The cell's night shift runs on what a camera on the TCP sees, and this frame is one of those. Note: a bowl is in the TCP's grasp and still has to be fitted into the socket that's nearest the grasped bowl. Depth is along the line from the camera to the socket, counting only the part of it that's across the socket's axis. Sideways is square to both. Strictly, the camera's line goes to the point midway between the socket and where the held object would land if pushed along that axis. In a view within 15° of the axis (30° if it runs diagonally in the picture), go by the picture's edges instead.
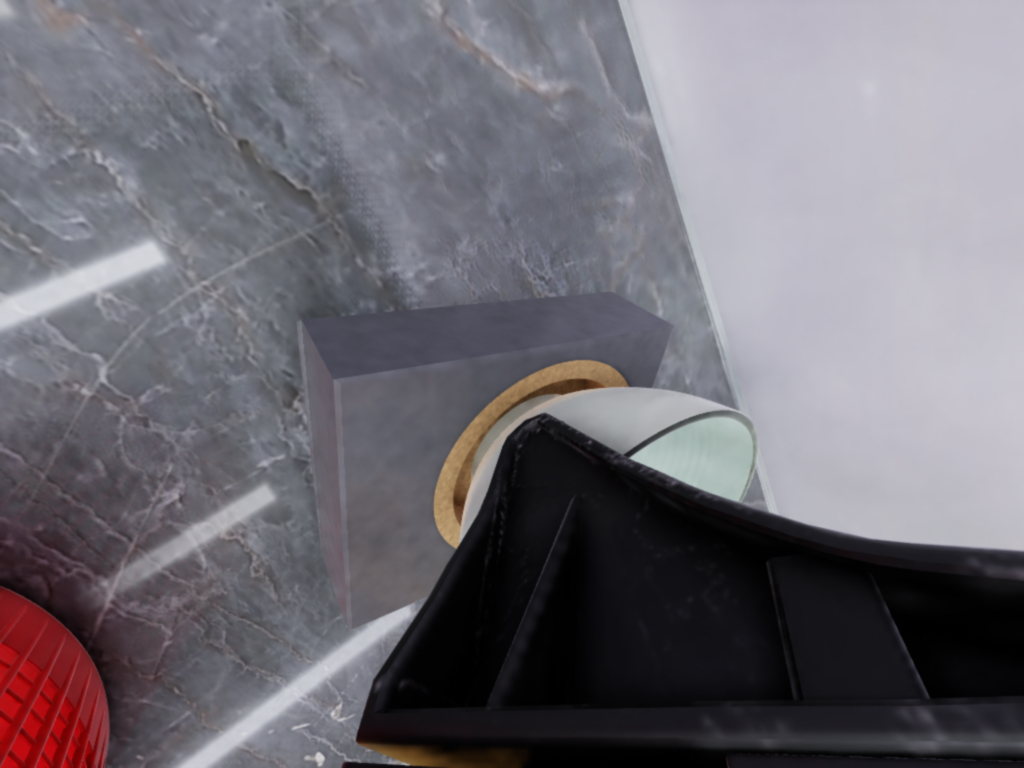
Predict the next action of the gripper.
Move the bowl 16.8 mm further from the camera. Then push it straight in.
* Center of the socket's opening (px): (543,465)
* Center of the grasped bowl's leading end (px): (529,451)
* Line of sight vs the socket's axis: 56°
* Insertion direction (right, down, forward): [-0.53, -0.50, 0.69]
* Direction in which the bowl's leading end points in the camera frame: [-0.53, -0.50, 0.69]
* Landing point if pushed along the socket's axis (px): (527,448)
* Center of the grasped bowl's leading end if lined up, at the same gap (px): (545,468)
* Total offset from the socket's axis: 16.8 mm
